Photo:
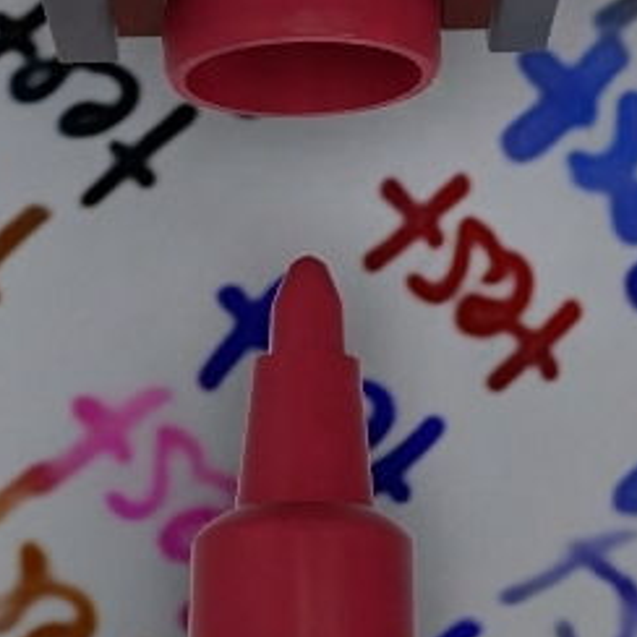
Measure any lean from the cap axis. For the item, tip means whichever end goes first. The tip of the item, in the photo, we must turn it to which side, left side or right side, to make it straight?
left
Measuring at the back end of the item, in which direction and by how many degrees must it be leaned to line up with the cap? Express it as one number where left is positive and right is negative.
-3°
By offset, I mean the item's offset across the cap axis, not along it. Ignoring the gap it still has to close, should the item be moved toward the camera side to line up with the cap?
Yes
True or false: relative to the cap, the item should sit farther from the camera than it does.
False
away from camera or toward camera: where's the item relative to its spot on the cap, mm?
away from camera, 7.6 mm
